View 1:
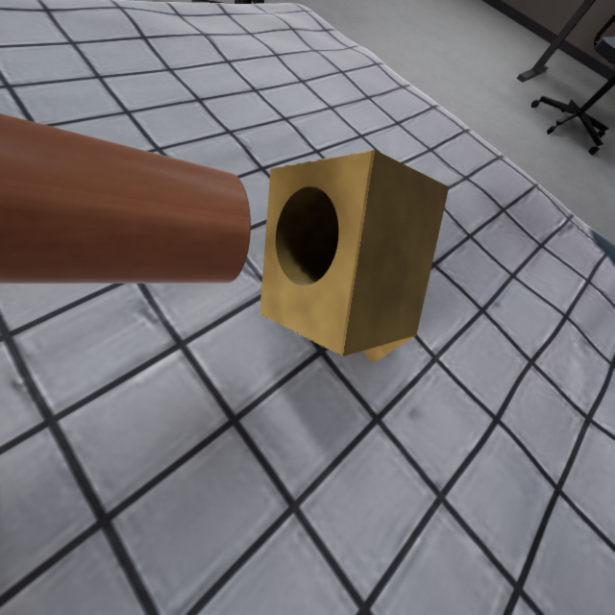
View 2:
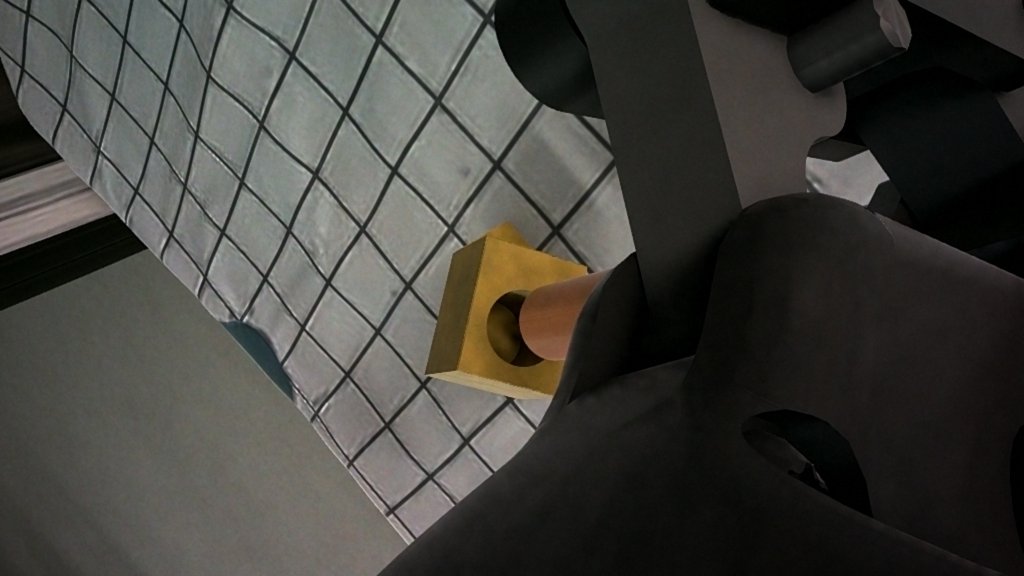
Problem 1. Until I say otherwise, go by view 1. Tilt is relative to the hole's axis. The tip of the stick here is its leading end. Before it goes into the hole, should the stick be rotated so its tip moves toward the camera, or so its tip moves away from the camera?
It should be rotated so its tip moves away from the camera.
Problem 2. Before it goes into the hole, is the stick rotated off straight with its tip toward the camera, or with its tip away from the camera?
It's rotated with its tip toward the camera.
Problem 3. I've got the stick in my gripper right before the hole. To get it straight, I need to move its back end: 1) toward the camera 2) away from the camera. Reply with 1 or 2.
1
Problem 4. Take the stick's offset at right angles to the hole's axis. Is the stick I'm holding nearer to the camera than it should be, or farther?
It's farther than it should be.
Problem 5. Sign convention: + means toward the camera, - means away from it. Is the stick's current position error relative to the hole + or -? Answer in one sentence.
The error is -.
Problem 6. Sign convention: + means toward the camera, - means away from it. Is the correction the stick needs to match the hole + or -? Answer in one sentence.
The correction is +.
